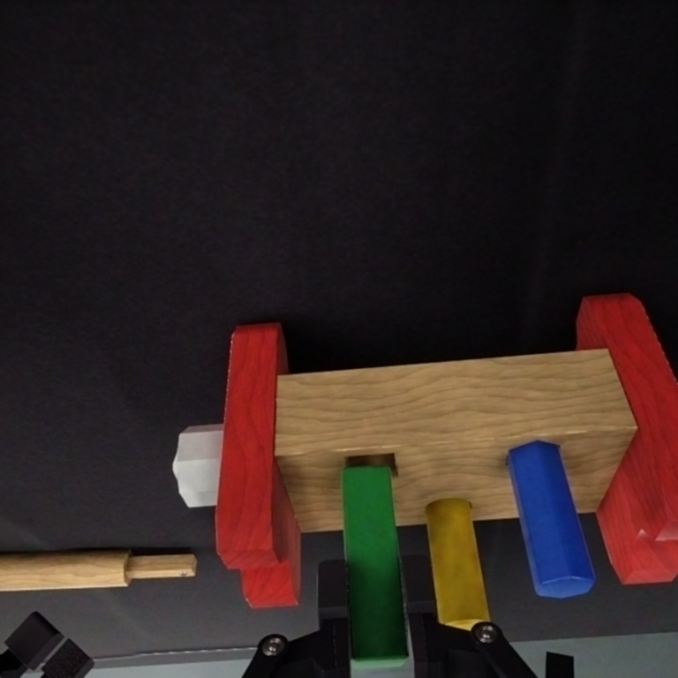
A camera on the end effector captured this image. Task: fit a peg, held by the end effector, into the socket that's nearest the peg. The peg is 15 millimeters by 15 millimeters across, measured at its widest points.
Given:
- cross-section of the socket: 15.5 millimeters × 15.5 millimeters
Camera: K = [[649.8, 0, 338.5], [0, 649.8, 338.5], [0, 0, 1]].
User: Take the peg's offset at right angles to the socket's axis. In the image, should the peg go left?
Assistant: No
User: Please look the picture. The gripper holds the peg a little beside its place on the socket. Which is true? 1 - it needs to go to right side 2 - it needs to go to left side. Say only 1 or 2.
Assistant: 1
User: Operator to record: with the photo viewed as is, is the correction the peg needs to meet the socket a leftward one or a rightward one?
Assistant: Rightward
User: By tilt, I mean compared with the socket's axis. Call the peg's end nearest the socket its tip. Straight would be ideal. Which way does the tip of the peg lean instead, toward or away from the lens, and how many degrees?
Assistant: Toward the lens, 6°
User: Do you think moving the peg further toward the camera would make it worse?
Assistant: No
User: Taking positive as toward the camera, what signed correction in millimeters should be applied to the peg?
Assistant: +2.2 mm
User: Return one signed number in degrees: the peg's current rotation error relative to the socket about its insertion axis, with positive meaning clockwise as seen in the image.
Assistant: 5
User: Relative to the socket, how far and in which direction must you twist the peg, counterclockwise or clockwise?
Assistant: Twist it 5° counterclockwise.
